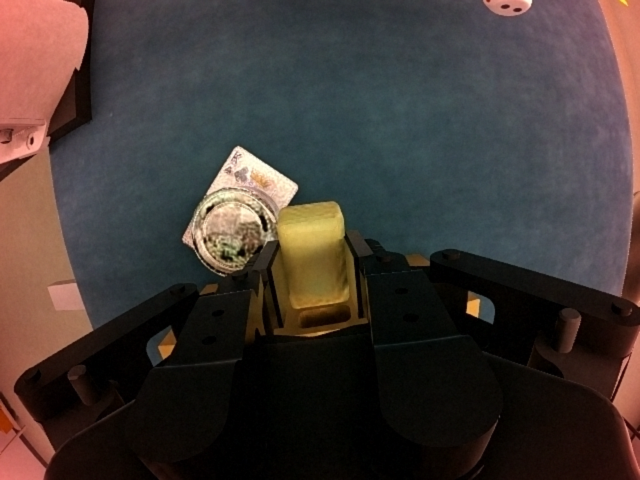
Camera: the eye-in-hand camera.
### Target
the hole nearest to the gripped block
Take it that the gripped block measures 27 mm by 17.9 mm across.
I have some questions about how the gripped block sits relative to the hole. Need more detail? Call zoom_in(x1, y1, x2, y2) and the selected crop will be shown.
zoom_in(210, 160, 420, 370)
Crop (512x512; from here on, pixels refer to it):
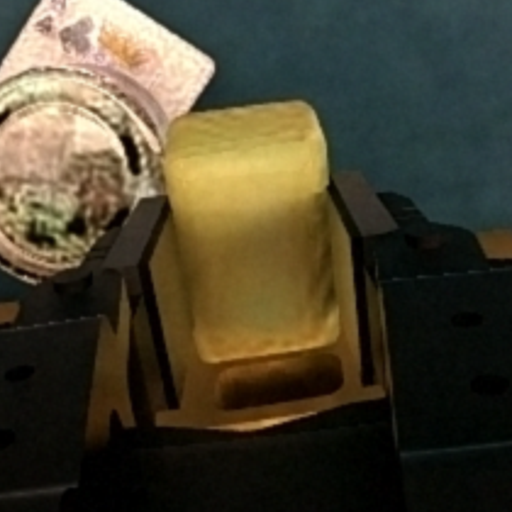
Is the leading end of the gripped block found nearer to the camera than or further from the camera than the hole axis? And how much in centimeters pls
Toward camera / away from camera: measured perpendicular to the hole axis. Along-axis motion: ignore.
nearer, 1.18 cm
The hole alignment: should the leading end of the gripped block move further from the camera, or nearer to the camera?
further
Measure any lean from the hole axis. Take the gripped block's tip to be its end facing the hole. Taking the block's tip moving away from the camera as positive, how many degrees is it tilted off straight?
10°
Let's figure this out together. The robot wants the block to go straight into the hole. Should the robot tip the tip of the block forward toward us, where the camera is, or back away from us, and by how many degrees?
Forward toward us, 10 degrees.
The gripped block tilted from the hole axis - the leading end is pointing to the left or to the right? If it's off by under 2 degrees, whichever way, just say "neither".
neither
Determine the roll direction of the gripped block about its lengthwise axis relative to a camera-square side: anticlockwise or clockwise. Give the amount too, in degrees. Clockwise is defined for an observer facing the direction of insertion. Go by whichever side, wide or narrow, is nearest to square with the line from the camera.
clockwise, 1 degree
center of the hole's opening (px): (279, 380)
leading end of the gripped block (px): (270, 337)
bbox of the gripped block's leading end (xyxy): [202, 307, 338, 368]
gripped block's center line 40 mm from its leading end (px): (240, 134)
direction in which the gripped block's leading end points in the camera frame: [0.12, 0.91, 0.39]
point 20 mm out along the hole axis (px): (265, 294)
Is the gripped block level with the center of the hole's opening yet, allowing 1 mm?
no
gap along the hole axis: 1.60 cm
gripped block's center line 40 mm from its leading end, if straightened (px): (238, 126)
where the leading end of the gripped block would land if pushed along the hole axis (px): (281, 409)
